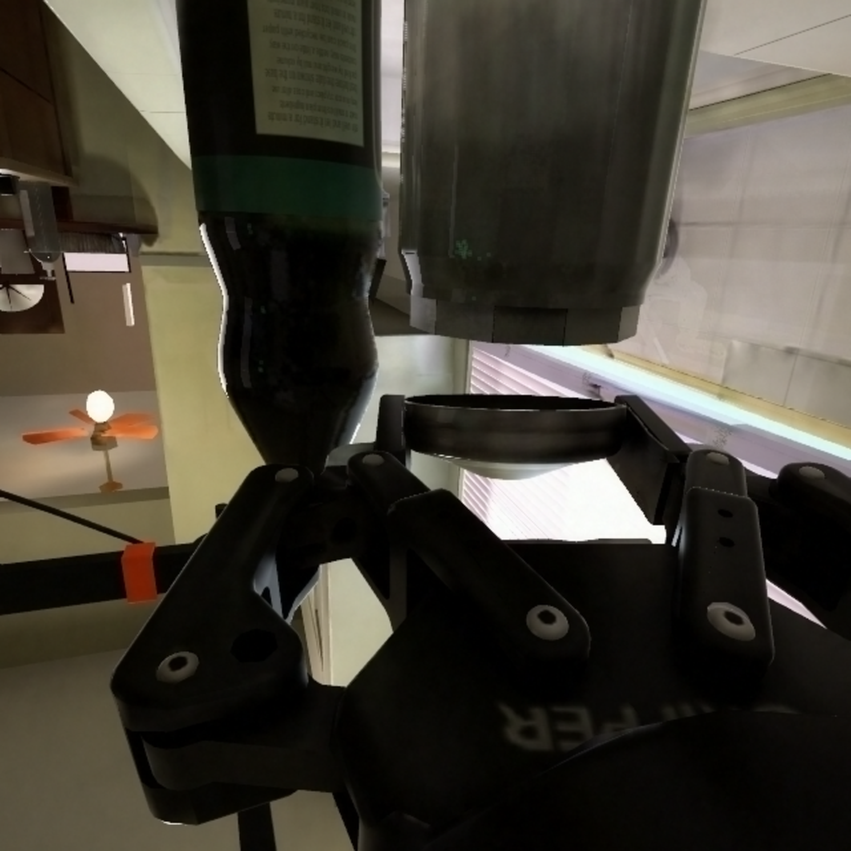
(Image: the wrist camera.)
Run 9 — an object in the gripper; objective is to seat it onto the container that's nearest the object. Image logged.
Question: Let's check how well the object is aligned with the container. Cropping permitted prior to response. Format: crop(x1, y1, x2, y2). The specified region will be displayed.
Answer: crop(360, 170, 730, 540)
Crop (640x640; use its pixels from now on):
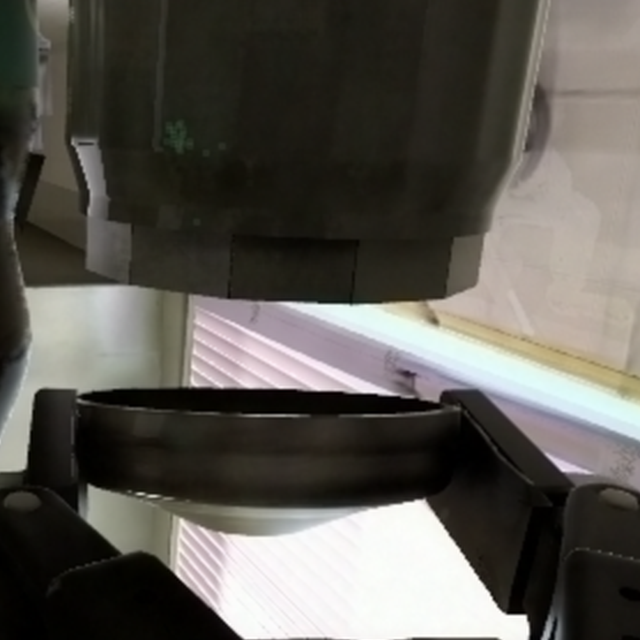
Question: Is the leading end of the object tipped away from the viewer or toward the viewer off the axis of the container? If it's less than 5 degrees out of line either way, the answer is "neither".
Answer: away
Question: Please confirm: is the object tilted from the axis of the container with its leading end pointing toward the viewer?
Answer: no
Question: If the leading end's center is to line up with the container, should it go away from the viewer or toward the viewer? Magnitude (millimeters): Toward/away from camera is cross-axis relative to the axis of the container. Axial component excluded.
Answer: Hard to tell from this view: probably between 7.0 mm toward and 4.0 mm away. A closer look or another angle would help.
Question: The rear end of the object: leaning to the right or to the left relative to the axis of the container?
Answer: right
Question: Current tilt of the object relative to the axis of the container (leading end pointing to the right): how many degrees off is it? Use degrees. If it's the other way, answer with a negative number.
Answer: -3.3
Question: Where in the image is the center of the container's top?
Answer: (274, 272)
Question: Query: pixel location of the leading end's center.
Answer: (256, 399)
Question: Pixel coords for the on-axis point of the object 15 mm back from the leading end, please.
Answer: (253, 483)
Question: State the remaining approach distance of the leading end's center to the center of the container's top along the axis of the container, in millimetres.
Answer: 23.1 mm
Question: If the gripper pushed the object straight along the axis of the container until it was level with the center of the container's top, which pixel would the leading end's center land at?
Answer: (268, 266)
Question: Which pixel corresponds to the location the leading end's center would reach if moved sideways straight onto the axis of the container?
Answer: (261, 408)
